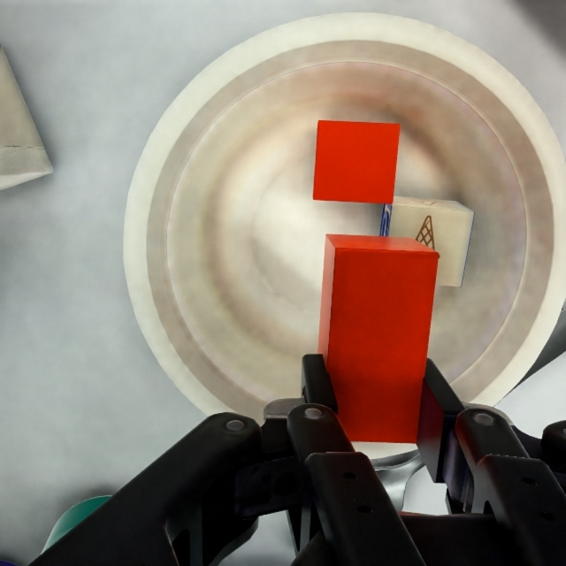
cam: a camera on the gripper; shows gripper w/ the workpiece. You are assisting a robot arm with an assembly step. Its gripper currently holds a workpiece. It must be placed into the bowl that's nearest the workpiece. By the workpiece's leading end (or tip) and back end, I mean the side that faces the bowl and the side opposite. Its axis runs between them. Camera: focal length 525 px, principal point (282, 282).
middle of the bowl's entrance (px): (351, 259)
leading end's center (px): (361, 320)
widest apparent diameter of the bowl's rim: 412 px
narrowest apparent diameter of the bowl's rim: 397 px
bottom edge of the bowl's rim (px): (345, 443)
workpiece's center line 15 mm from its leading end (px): (369, 334)
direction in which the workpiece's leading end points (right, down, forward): [-0.02, -0.23, 0.97]
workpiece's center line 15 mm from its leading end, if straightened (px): (369, 335)
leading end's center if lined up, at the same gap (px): (353, 262)
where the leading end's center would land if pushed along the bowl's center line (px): (359, 315)
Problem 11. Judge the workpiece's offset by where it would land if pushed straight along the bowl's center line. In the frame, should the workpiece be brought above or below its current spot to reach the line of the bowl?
Above
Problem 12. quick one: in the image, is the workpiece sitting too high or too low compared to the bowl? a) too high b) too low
b
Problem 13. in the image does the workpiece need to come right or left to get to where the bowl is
left
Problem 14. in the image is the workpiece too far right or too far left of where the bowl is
too far right
